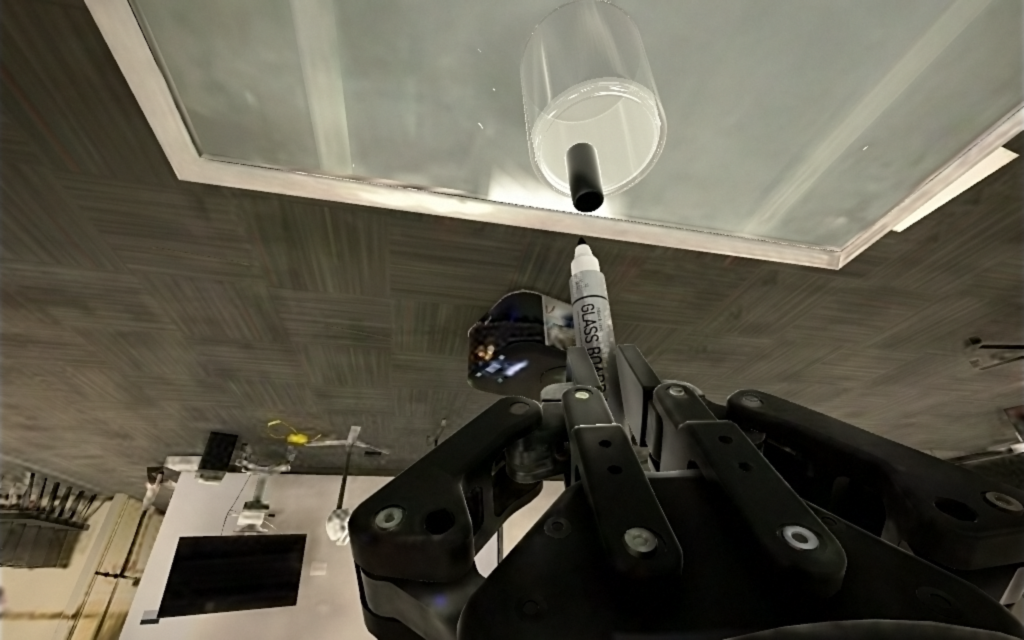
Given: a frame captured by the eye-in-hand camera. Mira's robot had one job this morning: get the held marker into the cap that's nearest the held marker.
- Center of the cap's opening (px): [588, 201]
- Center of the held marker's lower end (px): [581, 237]
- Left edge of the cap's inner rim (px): [575, 204]
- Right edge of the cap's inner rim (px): [601, 199]
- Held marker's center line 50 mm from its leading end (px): [593, 331]
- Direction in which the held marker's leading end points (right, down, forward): [-0.03, -0.87, 0.49]
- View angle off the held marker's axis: 51 degrees
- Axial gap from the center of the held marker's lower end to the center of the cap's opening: 30.1 mm
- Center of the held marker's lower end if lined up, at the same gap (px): [595, 245]
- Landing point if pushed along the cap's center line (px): [574, 194]
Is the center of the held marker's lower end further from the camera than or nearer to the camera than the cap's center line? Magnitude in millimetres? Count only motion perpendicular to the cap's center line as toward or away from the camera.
Nearer, 7.0 mm
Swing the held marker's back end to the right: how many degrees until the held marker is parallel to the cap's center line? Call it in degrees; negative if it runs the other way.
1
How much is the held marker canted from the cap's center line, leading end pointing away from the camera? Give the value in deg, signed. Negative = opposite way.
-3
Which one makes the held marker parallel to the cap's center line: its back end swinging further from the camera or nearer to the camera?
Nearer
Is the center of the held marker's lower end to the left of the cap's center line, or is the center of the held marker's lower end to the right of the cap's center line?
Left
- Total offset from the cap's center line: 9.5 mm
